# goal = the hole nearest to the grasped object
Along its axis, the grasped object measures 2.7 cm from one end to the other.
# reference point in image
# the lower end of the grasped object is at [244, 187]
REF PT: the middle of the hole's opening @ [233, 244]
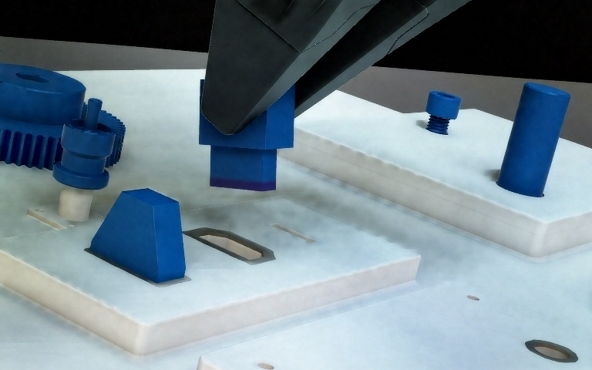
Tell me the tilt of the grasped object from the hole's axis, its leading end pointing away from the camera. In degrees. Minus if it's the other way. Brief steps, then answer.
If it were straight, the grasped object would be seen about 75° from end-on
It's seen about 84° from end-on
Its back end leans 84 - 75 = 9° away from the camera, so its leading end points towards the camera
Answer: -9
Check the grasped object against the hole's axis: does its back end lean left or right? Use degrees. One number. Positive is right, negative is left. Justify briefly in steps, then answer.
Leading end at [244, 187]
10 mm back along its center line: [245, 148]
If it were straight, that would be at [253, 149]
The difference has a component of 7.9 px left
At about 4.01 px/mm, that's 7.9 / 4.01 = 2.0 mm
Its back end leans asin(2.0 / 10) = 12° that way, so its leading end points right
Answer: -12
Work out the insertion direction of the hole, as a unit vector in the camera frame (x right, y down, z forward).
[-0.22, 0.94, 0.25]
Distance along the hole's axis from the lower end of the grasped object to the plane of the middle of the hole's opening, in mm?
15.3 mm
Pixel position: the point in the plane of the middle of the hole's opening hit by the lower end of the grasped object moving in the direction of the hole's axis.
[232, 244]
